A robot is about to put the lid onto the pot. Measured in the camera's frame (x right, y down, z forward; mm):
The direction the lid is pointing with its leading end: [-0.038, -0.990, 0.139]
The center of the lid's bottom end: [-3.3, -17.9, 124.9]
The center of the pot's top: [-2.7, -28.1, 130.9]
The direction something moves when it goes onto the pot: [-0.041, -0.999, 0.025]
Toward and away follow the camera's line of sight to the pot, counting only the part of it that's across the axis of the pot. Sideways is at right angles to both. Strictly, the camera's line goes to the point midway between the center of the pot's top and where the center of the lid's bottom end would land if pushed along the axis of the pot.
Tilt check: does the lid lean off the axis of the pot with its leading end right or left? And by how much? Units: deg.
Right, 0.2 degrees

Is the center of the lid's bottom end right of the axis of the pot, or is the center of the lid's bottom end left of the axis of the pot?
Left

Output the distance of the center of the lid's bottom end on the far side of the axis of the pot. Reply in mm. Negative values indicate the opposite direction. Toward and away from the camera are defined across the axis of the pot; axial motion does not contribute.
-5.8

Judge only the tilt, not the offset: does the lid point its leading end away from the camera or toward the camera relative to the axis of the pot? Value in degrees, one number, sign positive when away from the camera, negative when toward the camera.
6.5
